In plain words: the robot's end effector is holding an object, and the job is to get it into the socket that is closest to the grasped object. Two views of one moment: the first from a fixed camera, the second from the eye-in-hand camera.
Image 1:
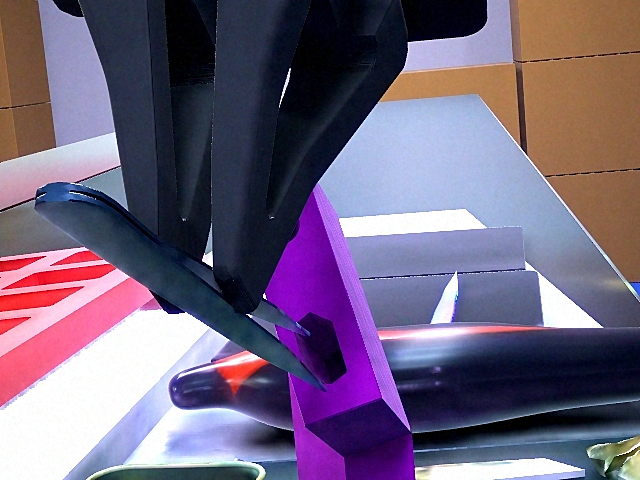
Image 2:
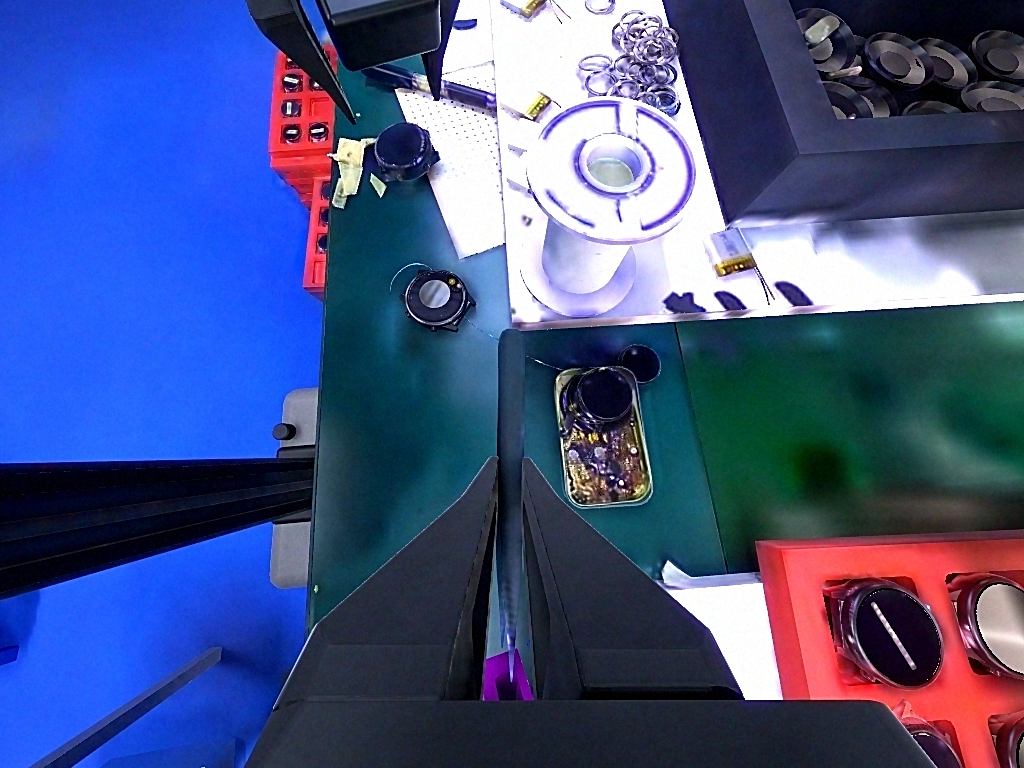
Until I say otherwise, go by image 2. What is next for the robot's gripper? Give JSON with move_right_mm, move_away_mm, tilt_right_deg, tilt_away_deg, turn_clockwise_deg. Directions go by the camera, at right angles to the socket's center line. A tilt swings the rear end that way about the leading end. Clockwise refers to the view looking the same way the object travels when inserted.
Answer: {"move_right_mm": 2.3, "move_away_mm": -5.9, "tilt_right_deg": 1, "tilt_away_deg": -6, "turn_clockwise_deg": 0}
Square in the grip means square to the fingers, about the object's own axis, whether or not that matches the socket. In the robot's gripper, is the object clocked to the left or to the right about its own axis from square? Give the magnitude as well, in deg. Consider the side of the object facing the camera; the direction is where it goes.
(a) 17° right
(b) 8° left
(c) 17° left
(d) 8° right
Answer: a
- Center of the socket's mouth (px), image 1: x=319, y=348
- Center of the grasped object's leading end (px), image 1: x=317, y=362
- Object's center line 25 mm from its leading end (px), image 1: x=291, y=345
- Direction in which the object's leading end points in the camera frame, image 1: [0.21, 0.24, 0.95]
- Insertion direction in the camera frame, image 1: [0.23, 0.33, 0.92]
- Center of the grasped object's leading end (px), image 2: x=506, y=663
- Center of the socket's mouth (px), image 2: x=510, y=697
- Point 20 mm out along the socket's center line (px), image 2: x=512, y=663
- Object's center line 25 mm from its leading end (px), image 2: x=507, y=613
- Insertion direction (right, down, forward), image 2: [-0.03, 0.96, 0.29]
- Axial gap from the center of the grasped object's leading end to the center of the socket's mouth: 10.1 mm
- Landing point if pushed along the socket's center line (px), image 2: x=505, y=679
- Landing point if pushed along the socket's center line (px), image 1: x=327, y=372
